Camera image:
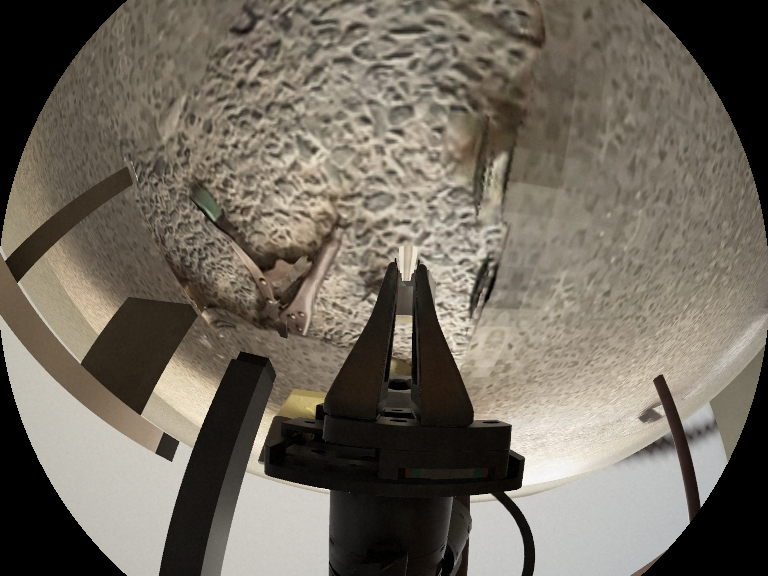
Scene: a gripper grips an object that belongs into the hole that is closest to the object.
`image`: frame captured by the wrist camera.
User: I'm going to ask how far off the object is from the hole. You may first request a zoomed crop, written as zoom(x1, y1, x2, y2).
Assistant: zoom(360, 230, 460, 330)
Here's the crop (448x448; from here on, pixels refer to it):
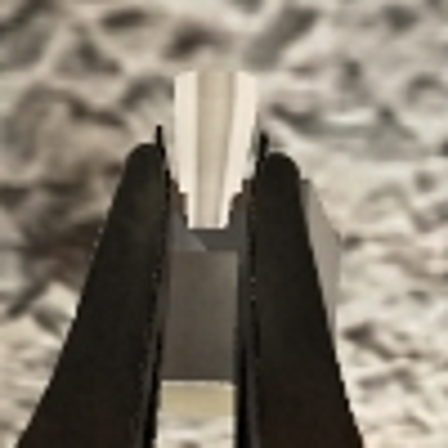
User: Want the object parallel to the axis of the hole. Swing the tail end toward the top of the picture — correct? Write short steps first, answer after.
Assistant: Leading end at (206, 218)
50 mm back along its center line: (213, 129)
If it were straight, that would be at (106, 89)
The difference has a component of 46.3 px toward the bottom of the picture
At about 8.83 px/mm, that's 46.3 / 8.83 = 5.2 mm
Its tail end leans asin(5.2 / 50) = 6° that way, so its leading end points toward the top of the picture
Final answer: yes
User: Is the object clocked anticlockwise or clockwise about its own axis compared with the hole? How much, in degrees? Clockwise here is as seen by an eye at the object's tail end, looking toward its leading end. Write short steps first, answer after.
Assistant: Across its leading end, its midline runs from (187, 217) to (225, 218)
Matched to the hole, that would run from (187, 217) to (225, 219)
So it's rolled about 2° anticlockwise
Final answer: anticlockwise, 2 deg
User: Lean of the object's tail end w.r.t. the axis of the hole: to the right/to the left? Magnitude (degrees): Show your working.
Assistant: Leading end at (206, 218)
50 mm back along its center line: (213, 129)
If it were straight, that would be at (106, 89)
The difference has a component of 102.9 px to the right
At about 9.29 px/mm, that's 102.9 / 9.29 = 11.1 mm
Its tail end leans asin(11.1 / 50) = 13° that way, so its leading end points to the left
Final answer: right, 13 deg
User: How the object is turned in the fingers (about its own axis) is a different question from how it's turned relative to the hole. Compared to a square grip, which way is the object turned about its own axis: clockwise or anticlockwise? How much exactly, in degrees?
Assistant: anticlockwise, 1 deg
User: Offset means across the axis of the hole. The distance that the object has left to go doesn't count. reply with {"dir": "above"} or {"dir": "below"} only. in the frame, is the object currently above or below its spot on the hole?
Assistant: {"dir": "above"}
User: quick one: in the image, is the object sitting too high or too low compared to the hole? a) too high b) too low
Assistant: a
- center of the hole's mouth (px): (209, 230)
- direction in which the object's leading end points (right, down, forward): [0.07, 0.15, 0.99]
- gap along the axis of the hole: 0.9 mm
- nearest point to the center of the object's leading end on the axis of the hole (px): (208, 228)
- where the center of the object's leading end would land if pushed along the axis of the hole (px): (208, 220)
